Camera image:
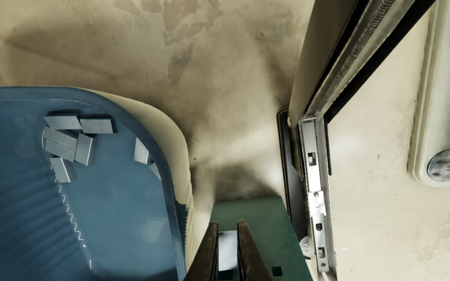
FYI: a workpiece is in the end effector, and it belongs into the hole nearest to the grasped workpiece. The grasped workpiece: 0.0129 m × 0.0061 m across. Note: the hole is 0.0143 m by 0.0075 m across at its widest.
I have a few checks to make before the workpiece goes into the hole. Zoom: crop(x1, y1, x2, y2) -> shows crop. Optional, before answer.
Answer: crop(170, 181, 270, 281)
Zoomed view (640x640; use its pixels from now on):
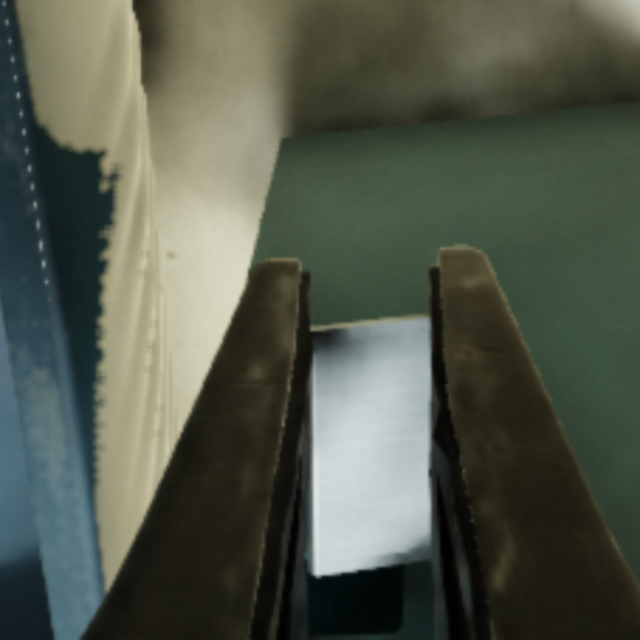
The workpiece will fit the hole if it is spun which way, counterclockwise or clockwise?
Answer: clockwise
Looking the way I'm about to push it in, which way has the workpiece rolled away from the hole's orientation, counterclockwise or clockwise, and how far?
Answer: Counterclockwise, 13.8°.
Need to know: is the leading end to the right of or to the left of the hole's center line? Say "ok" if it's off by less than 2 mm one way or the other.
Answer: Right
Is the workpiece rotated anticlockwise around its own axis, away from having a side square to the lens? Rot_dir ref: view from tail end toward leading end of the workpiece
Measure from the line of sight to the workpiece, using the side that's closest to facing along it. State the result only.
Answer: Yes
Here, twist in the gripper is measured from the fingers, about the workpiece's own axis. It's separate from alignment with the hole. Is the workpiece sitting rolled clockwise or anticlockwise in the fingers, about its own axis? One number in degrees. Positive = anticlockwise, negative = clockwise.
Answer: 8.8
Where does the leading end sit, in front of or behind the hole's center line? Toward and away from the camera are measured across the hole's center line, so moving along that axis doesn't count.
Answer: Behind
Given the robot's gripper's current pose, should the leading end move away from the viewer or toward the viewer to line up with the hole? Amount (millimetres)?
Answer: Toward, 1.0 mm
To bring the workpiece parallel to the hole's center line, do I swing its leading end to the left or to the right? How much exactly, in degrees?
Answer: Right, 10.3°
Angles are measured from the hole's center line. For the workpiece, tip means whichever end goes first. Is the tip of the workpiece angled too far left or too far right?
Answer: Too far left
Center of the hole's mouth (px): [327, 591]
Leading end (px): [374, 535]
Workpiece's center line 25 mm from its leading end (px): [374, 310]
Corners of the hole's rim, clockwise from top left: [260, 554], [405, 547], [402, 633], [245, 638]
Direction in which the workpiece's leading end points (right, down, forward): [0.01, 0.97, 0.24]
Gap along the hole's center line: 3.1 mm
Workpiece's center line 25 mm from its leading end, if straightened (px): [324, 322]
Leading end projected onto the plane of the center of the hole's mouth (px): [380, 559]
